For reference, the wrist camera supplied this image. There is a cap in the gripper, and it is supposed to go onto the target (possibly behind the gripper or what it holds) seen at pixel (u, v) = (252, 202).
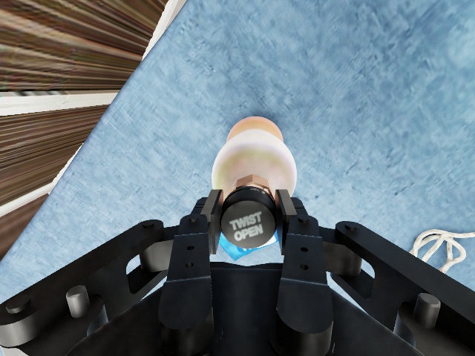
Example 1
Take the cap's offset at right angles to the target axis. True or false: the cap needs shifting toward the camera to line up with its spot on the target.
True
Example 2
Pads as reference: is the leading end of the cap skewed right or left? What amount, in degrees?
0°
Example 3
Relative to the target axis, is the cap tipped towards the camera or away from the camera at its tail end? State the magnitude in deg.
1° towards
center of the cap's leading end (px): [249, 211]
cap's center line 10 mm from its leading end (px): [248, 219]
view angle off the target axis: 25°
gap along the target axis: 2 mm
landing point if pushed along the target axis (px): [249, 210]
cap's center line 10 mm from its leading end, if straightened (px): [249, 219]
